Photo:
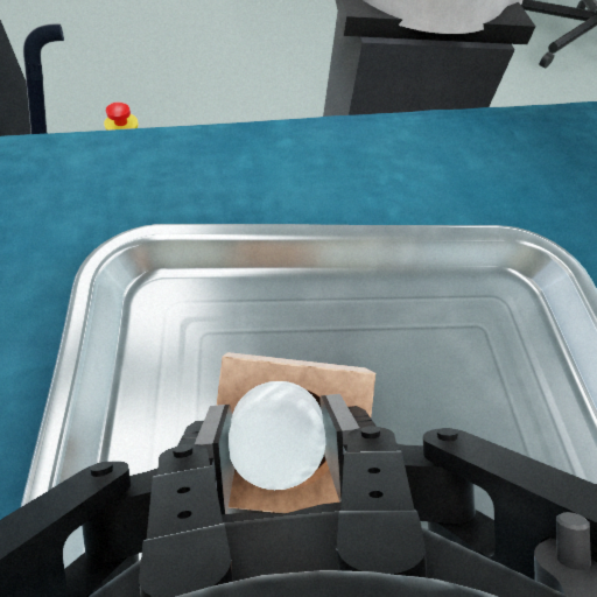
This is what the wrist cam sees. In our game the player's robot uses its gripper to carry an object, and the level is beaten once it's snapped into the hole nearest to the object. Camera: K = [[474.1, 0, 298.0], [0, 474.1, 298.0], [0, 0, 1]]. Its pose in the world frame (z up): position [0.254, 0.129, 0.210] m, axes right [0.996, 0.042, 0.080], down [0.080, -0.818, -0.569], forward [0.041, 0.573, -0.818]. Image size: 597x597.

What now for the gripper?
Swing the object's back end 8 deg toward the top of the picture, pivoting on its leading end. Shift the object 4.2 mm to the right and 5.7 mm toward the bottom of the picture. Then push it straight in.
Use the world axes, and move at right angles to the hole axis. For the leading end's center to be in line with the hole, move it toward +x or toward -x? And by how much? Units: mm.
+x, 4.6 mm
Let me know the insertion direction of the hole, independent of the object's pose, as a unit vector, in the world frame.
[0.00, 0.54, -0.84]
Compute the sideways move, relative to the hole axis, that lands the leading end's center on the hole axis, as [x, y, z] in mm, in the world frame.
[4.6, -4.5, -2.8]
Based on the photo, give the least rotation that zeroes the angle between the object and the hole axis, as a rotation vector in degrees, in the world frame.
[-8, -2, -1]
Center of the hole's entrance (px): x=288, y=437
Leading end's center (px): x=277, y=425
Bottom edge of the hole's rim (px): x=288, y=489
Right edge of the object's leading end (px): x=323, y=424
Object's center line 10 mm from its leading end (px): x=278, y=436
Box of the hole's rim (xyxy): [237, 387, 339, 489]
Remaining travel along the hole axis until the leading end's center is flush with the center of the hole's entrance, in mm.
Can't tell exactly from nearly end-on: probably 0 to 9 mm. A look from the side would settle it.
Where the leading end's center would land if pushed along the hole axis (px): x=277, y=422
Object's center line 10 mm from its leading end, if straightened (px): x=277, y=432
